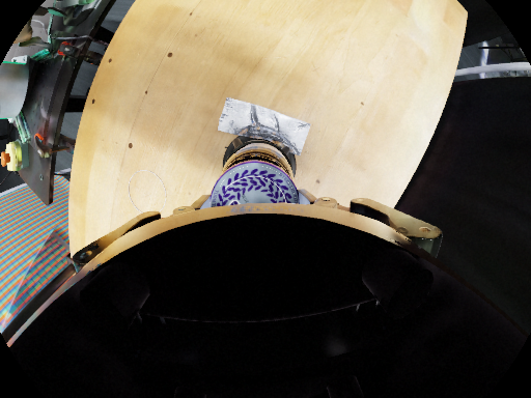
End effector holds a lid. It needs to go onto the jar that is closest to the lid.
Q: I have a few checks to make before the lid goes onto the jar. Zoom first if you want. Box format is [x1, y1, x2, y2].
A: [180, 100, 350, 270]
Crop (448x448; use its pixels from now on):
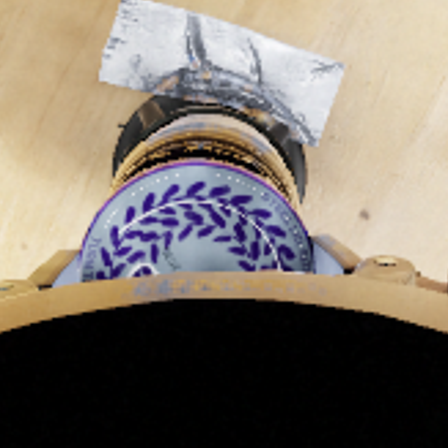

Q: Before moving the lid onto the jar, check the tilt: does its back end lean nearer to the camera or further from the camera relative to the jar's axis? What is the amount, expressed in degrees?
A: Nearer, 10°

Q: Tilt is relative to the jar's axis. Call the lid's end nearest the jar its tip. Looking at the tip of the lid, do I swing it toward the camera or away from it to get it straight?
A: Toward

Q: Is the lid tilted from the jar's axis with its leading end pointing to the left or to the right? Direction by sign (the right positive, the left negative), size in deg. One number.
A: -2

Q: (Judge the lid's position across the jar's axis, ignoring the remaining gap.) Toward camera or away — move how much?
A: 4.5 mm toward the camera.

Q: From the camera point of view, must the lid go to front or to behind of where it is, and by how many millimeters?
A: To front, 4.5 mm

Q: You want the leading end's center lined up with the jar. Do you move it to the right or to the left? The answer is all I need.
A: Left

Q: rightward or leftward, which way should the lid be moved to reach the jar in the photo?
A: leftward
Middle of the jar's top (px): (197, 246)
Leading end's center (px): (196, 278)
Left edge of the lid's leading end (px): (79, 257)
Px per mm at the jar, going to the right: 3.3
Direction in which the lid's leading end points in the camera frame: [-0.07, -0.16, 0.98]

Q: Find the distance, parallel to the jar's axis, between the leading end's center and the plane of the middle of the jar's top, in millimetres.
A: Unclear at this size: probably 1 to 18 mm. A closer look would help.
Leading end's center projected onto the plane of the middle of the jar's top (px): (199, 261)
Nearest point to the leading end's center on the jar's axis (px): (193, 262)
